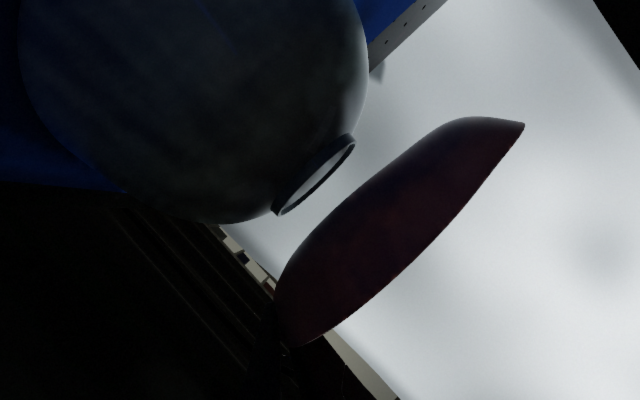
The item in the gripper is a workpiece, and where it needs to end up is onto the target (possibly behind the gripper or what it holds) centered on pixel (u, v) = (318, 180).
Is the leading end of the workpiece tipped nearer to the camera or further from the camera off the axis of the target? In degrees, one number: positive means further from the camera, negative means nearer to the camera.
9
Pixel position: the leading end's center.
(352, 208)
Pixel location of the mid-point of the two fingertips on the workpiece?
(281, 304)
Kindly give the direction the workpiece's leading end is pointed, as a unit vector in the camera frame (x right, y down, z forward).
[-0.66, -0.72, 0.21]
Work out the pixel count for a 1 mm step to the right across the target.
1.9
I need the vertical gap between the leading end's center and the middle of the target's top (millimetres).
23.4 mm
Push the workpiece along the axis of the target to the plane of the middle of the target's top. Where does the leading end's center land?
(323, 177)
